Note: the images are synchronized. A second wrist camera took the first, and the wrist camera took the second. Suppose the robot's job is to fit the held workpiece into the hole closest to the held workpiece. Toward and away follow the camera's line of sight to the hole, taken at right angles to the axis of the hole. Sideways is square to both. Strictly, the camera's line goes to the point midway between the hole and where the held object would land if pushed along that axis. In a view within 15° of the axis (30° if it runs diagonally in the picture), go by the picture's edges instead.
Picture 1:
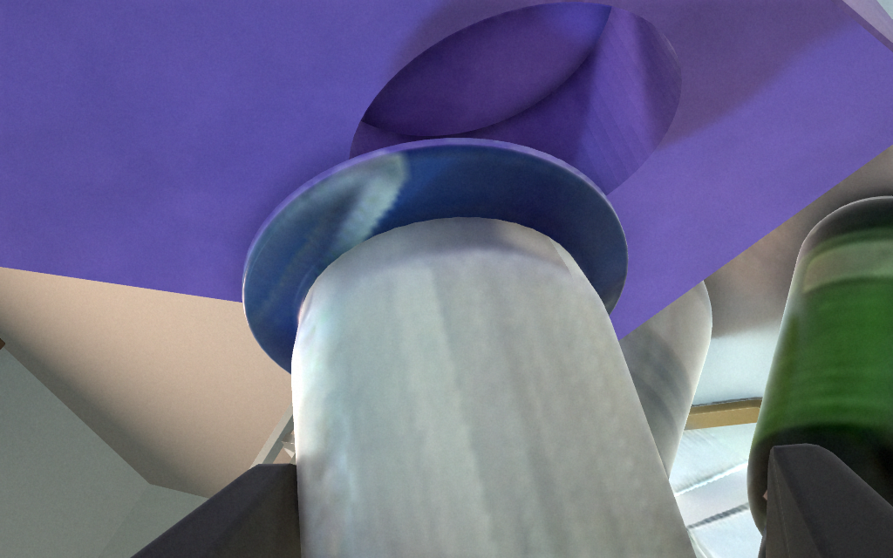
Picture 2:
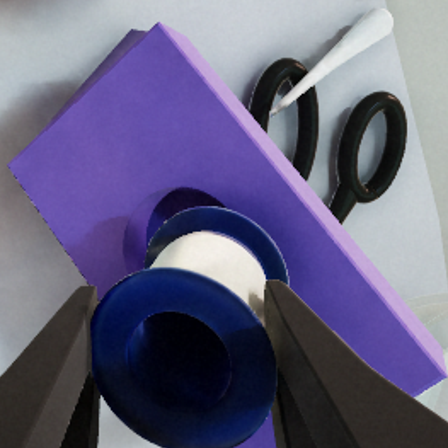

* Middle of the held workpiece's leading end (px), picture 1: (439, 284)
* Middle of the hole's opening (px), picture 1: (519, 141)
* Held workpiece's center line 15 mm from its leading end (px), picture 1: (475, 446)
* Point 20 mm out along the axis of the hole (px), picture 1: (605, 328)
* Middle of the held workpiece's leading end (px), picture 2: (215, 277)
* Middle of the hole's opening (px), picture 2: (183, 253)
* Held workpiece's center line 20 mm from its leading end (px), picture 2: (196, 317)
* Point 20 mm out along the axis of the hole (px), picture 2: (153, 267)
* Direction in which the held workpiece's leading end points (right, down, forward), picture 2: [0.27, -0.16, 0.95]
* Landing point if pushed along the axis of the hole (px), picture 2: (229, 268)
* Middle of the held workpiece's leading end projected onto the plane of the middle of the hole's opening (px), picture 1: (397, 167)
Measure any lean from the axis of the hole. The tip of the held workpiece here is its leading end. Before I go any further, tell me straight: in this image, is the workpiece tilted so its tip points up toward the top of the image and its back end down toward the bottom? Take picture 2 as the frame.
Yes
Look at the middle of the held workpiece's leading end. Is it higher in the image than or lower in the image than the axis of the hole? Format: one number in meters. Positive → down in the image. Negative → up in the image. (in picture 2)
0.008
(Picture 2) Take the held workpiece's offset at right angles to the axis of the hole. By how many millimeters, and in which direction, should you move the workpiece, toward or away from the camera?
8 mm away from the camera
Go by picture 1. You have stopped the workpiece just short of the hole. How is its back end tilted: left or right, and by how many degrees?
Left, 5°
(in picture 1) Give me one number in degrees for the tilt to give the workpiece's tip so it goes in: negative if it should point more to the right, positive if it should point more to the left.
+5°
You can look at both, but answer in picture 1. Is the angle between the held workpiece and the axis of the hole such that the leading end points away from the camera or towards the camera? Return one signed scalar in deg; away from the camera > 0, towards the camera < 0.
10
